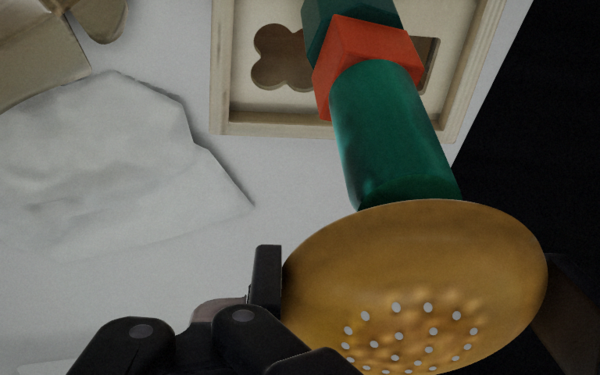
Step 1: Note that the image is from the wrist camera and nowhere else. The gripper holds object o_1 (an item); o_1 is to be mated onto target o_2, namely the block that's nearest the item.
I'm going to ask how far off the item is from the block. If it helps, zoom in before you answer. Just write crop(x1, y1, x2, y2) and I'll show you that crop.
crop(220, 15, 580, 375)
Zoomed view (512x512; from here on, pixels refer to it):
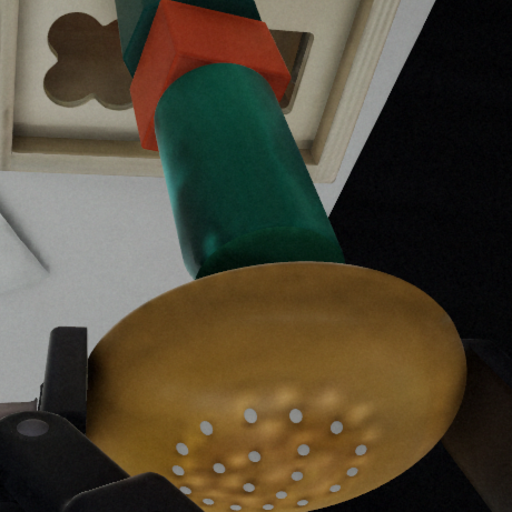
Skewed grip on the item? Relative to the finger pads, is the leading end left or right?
Left
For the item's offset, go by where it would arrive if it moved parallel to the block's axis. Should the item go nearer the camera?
Yes
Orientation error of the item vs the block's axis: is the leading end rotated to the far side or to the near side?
Near side
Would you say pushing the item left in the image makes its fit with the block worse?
Yes
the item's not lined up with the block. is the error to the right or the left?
to the left
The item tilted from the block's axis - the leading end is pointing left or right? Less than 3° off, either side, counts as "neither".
Right
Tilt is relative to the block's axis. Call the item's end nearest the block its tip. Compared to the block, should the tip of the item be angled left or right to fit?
Left.
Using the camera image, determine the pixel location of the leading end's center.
(264, 381)
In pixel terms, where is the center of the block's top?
(270, 285)
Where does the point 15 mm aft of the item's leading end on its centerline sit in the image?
(278, 451)
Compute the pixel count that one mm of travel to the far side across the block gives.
3.5
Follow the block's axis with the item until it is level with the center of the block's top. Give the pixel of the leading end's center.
(247, 323)
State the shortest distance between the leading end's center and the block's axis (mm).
11 mm
